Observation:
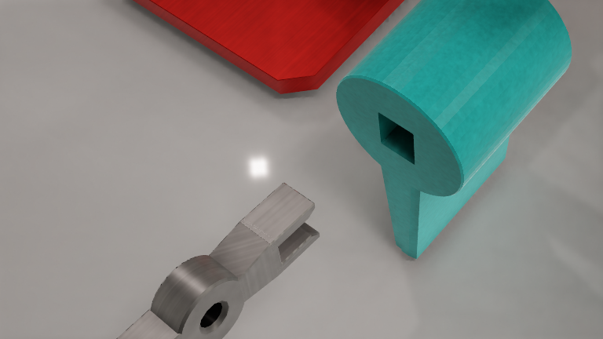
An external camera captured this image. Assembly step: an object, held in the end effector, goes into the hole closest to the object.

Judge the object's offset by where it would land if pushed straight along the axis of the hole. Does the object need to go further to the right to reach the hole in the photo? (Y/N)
Y

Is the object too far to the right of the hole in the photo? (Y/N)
N

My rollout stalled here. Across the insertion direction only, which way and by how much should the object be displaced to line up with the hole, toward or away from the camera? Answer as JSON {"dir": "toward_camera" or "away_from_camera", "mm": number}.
{"dir": "away_from_camera", "mm": 7.2}

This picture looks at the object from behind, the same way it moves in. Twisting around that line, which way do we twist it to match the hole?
Clockwise.

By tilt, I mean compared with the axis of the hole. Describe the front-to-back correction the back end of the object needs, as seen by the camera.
Leaning away from the camera

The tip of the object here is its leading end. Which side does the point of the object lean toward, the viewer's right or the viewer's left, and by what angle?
The viewer's right, 3°
